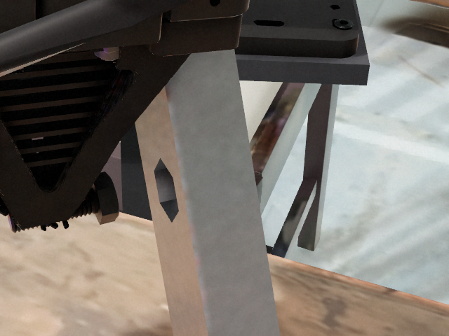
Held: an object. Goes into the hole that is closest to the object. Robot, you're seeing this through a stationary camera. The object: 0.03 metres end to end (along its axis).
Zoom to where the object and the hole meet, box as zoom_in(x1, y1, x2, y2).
zoom_in(0, 10, 260, 270)
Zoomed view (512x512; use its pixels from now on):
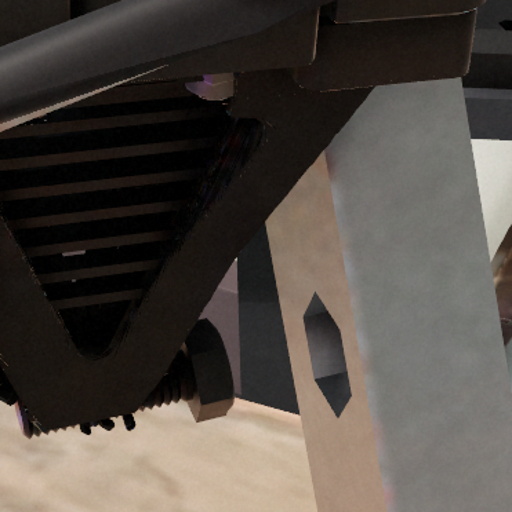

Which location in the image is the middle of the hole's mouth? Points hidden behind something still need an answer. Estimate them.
(326, 355)

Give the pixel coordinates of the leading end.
(221, 365)

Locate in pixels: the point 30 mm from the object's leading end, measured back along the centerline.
(20, 414)

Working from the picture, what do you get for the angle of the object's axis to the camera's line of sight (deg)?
79°

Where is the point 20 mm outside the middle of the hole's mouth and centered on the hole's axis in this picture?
(199, 385)

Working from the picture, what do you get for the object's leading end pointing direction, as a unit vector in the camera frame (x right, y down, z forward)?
[0.92, -0.22, 0.31]

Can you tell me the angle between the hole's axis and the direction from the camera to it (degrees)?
74°

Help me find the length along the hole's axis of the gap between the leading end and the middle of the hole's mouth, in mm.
16.1 mm

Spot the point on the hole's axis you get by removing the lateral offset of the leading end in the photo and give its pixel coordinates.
(224, 379)

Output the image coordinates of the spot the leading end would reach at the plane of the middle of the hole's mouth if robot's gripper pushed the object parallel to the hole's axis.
(323, 342)

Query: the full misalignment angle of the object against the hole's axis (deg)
2°
